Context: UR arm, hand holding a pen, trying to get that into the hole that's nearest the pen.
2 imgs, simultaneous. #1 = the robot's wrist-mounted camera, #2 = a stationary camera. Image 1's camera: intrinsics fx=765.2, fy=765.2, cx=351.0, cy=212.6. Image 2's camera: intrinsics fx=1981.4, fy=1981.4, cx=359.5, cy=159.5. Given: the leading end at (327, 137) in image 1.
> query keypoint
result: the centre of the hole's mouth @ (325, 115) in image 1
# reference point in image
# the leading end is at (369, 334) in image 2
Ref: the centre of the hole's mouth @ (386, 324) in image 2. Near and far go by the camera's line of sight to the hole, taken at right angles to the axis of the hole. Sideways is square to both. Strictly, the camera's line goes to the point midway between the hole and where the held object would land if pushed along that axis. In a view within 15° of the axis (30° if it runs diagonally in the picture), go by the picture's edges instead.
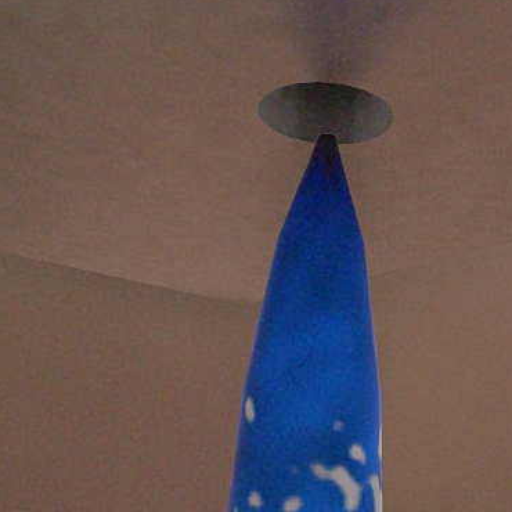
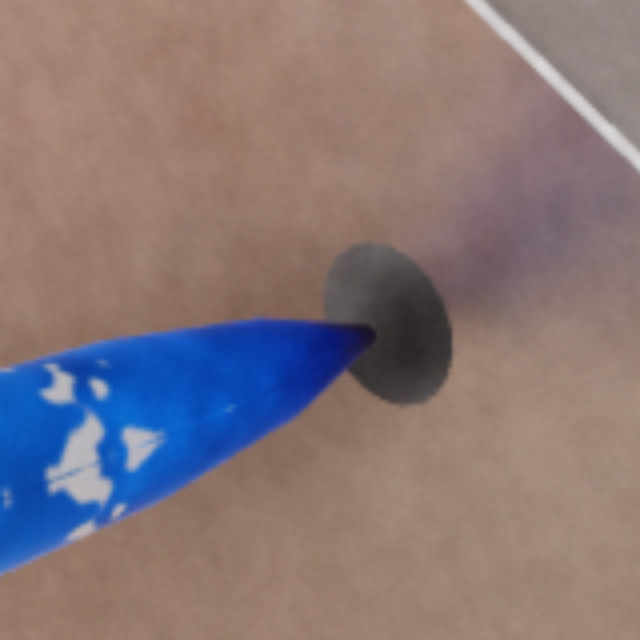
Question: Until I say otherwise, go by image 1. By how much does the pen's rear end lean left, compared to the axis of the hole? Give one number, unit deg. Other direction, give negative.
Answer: 0
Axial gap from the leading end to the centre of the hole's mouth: 2.1 mm
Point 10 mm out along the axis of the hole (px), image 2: (286, 372)
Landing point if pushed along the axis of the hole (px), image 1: (328, 116)
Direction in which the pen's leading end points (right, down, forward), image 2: [0.67, -0.18, 0.72]
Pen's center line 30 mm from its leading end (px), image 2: (23, 458)
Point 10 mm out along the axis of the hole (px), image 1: (318, 223)
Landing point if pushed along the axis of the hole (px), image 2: (388, 324)
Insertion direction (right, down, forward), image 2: [0.67, -0.26, 0.70]
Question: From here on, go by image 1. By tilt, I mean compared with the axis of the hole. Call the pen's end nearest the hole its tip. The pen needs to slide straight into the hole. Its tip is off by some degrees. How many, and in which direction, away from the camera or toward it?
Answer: 5 degrees, away from the camera.
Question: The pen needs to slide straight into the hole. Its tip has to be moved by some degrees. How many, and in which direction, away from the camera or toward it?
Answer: 5 degrees, toward the camera.
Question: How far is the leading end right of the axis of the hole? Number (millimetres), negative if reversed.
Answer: 0.2
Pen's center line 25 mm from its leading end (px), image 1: (308, 431)
